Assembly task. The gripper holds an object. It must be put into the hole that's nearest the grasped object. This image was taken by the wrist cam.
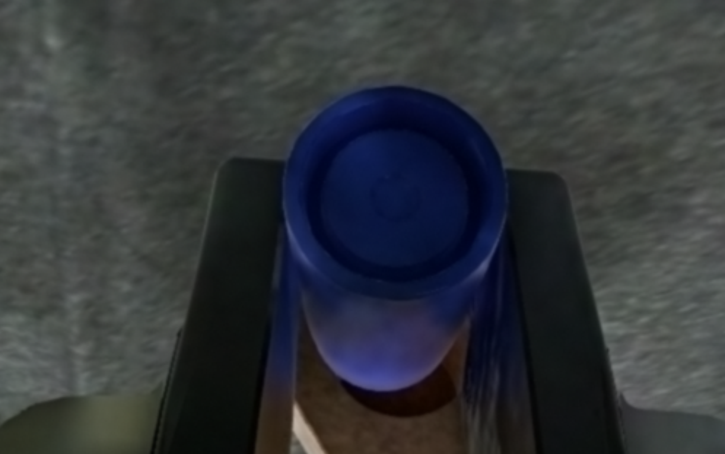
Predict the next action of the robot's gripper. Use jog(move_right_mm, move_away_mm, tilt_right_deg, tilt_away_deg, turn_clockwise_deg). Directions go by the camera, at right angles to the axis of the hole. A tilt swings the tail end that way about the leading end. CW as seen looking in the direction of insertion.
jog(2.9, 0.2, -1, 8, 0)
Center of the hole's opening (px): (403, 345)
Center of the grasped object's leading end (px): (382, 322)
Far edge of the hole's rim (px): (409, 277)
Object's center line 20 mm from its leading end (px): (387, 280)
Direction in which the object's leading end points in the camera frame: [-0.07, 0.16, 0.98]
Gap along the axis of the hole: 8 mm
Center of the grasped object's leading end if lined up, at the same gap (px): (406, 323)
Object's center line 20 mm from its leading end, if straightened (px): (386, 253)
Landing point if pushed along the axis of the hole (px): (381, 344)
